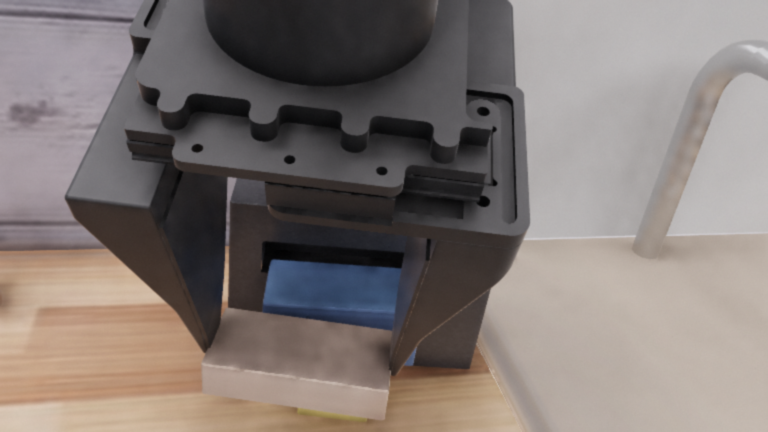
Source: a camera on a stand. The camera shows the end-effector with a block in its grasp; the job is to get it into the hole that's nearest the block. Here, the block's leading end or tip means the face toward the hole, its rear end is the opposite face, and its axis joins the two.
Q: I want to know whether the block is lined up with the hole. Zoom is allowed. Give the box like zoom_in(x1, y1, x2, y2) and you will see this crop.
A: zoom_in(120, 62, 490, 432)
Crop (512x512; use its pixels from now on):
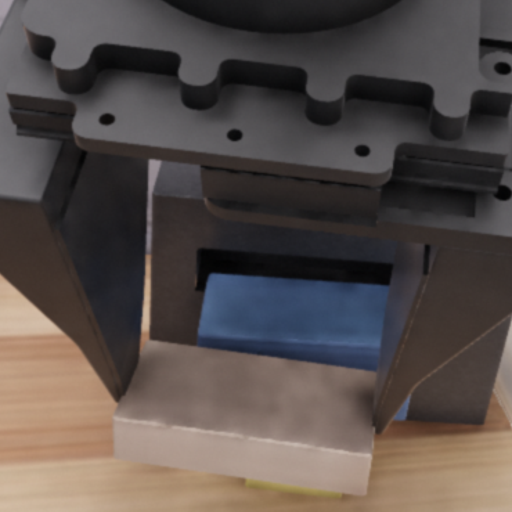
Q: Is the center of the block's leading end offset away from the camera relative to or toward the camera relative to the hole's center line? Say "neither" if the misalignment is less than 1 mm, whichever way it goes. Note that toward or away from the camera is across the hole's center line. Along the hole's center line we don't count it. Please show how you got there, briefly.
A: Leading end at [261, 374], hole at [302, 278]
Gap along the axis ≈ 38.1 mm
Pushed straight in, it lands at [268, 287]
Its miss has a component of 10.5 px away from the camera
Scale that way ≈ 2.85 px/mm
Offset = 10.5 / 2.85 = 3.7 mm
=> Away
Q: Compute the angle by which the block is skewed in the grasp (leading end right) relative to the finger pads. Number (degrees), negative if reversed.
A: 2
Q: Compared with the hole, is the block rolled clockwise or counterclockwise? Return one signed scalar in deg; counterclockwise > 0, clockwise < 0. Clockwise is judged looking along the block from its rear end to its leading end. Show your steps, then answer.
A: Across its leading end, its midline runs from [146, 358] to [377, 391]
Matched to the hole, that would run from [146, 356] to [377, 393]
So it's rolled about 1° counterclockwise
=> 1
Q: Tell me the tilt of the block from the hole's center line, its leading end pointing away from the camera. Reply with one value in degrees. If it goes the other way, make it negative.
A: -1
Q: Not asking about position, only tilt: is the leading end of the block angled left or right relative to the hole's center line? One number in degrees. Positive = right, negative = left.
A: 7
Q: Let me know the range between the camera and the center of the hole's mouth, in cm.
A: 26.9 cm
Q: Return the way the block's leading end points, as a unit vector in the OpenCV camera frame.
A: [0.08, -0.52, 0.85]
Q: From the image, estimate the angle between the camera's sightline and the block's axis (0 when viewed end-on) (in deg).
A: 43
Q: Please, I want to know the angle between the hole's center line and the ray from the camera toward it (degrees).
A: 35
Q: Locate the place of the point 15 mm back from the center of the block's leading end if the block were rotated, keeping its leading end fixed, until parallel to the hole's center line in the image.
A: [259, 416]
